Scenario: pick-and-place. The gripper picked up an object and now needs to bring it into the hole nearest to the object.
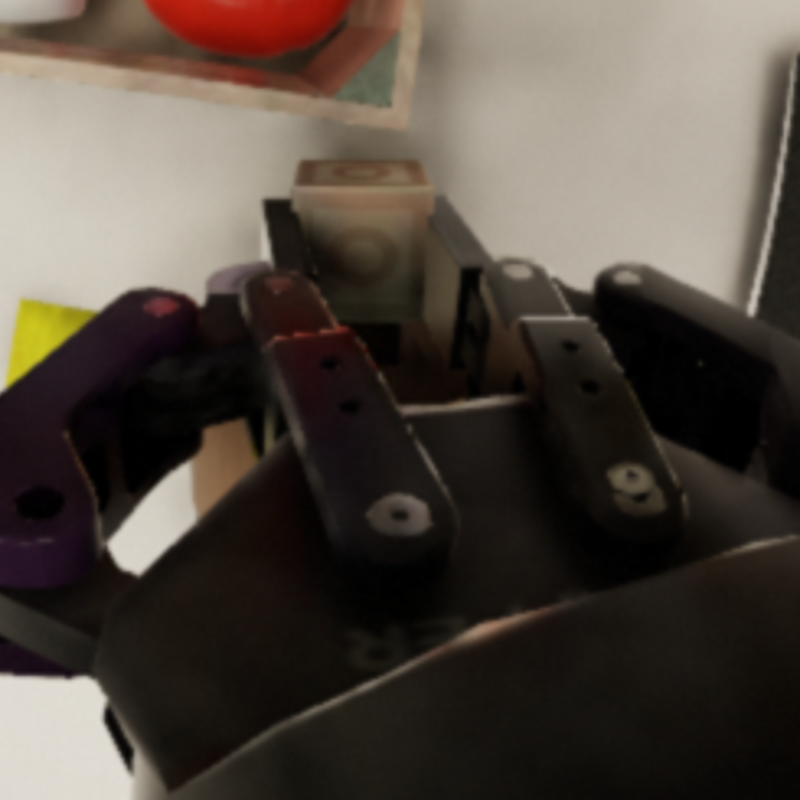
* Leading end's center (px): [358, 298]
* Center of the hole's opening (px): [346, 338]
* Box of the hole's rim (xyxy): [275, 311, 428, 370]
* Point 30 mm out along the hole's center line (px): [349, 205]
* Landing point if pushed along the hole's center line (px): [358, 324]
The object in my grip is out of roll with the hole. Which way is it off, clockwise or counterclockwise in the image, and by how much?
Clockwise, by 6.9°.
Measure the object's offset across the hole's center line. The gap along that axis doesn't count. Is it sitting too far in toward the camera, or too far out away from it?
Too far out away from it
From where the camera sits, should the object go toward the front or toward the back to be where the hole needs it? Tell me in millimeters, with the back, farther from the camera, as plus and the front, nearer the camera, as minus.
-8.0 mm
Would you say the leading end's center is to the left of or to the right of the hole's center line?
Right
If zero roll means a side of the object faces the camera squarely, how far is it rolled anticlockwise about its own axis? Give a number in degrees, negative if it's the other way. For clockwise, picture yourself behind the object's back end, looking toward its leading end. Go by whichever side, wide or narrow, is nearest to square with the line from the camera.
1.6
